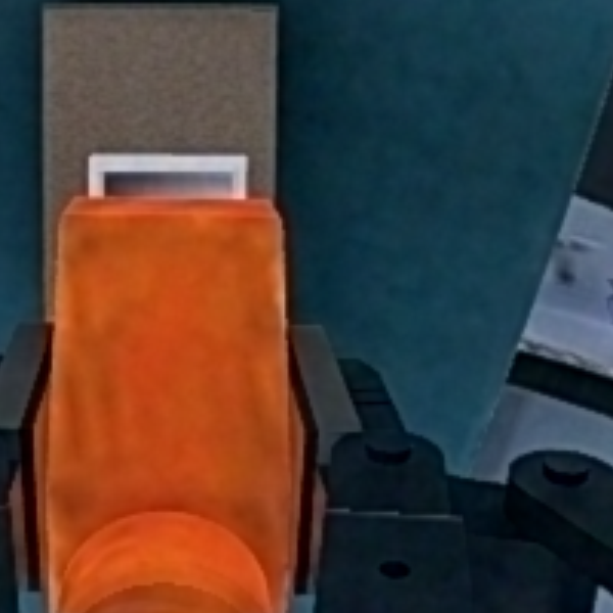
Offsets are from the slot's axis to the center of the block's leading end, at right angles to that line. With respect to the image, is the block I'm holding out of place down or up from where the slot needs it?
up
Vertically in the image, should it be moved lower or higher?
Lower
